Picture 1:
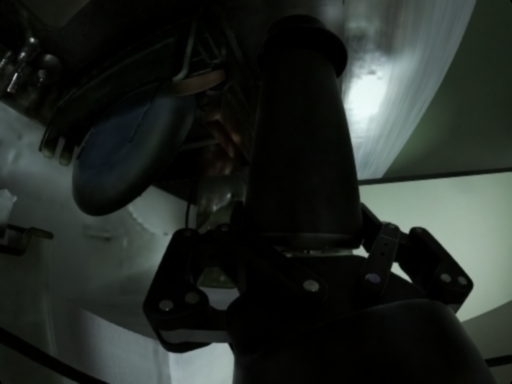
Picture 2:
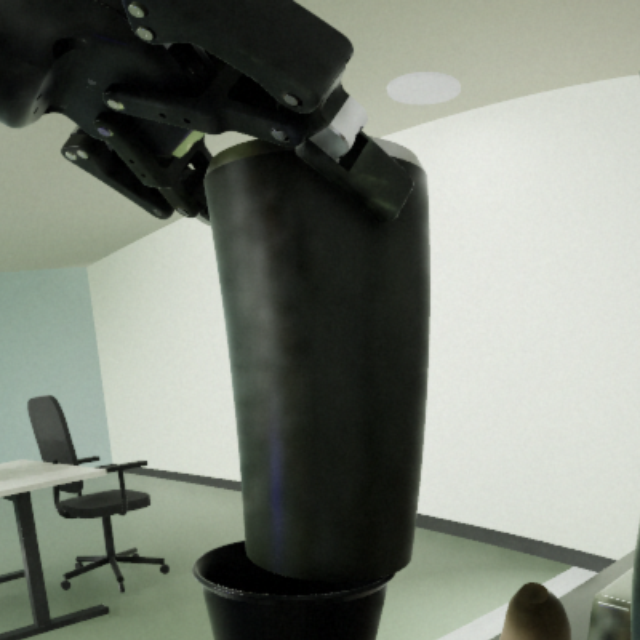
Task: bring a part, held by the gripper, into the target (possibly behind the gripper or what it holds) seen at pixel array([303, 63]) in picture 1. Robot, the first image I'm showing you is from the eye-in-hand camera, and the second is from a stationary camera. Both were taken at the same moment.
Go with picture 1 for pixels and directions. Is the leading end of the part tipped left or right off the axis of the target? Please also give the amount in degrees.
Right, 4°

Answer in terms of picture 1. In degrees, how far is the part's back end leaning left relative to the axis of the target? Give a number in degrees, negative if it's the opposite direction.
+4

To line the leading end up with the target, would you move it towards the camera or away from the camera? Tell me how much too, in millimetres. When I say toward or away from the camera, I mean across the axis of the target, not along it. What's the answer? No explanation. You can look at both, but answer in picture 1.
Towards, 14.1 mm

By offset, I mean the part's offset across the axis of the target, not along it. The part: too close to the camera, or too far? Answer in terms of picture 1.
Too far
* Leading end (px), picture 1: (298, 76)
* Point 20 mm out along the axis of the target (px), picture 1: (306, 76)
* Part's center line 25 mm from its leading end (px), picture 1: (300, 94)
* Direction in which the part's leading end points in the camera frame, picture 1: [0.06, -0.96, 0.29]
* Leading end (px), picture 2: (328, 550)
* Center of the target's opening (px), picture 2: (294, 562)
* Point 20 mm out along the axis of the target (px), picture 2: (292, 515)
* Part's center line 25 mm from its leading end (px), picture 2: (329, 492)
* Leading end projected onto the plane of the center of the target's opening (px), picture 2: (329, 558)
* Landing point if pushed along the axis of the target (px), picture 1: (298, 74)
